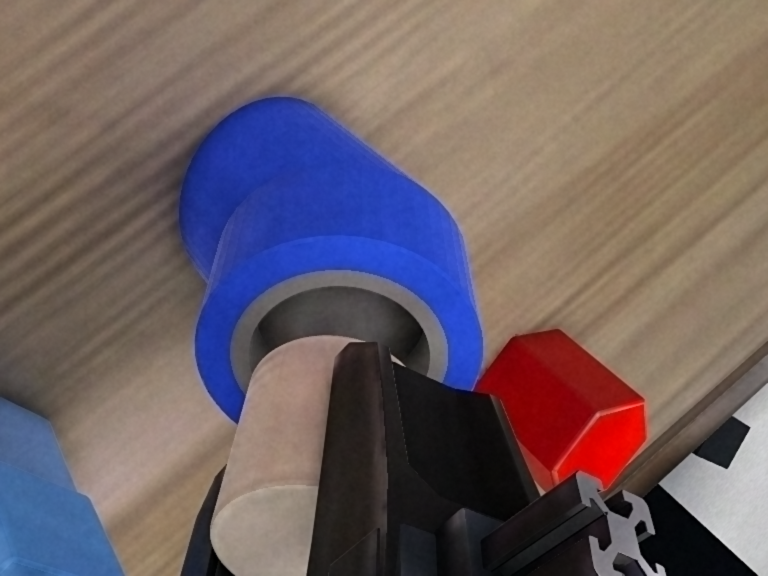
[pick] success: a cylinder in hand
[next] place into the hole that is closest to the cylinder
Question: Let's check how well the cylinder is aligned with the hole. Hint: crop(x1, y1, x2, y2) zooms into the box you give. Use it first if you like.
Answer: crop(140, 186, 530, 576)
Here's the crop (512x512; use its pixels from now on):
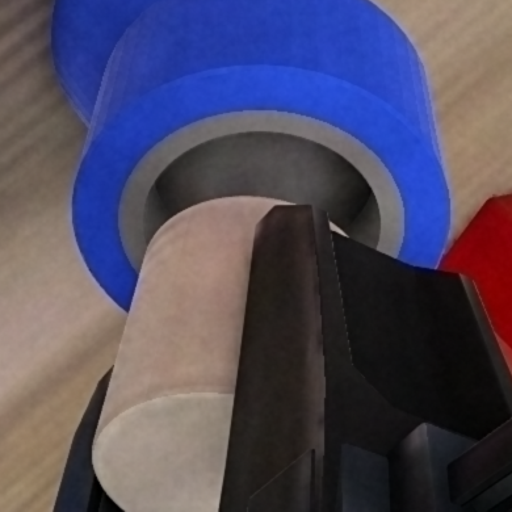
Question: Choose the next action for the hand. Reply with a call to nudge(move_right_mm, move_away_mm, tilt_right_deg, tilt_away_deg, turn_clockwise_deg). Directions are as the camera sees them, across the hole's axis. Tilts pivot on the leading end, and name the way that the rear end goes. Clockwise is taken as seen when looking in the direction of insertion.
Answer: nudge(0.4, -1.8, 5, -4, 0)
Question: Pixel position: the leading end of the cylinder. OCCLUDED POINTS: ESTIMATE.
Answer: [257, 277]
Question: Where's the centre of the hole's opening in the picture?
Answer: [262, 228]
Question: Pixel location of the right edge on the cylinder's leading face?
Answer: [370, 288]
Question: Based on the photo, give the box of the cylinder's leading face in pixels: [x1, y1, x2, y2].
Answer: [145, 192, 370, 351]
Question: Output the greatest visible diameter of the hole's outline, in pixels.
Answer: 238
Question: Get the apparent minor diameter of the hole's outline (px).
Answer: 182
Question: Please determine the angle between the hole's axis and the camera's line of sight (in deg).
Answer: 40.2
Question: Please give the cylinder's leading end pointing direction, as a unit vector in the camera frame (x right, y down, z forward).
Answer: [0.07, -0.63, 0.78]
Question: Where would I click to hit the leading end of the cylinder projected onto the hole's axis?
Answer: [260, 266]
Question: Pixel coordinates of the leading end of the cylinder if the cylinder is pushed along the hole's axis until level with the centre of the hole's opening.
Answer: [258, 239]
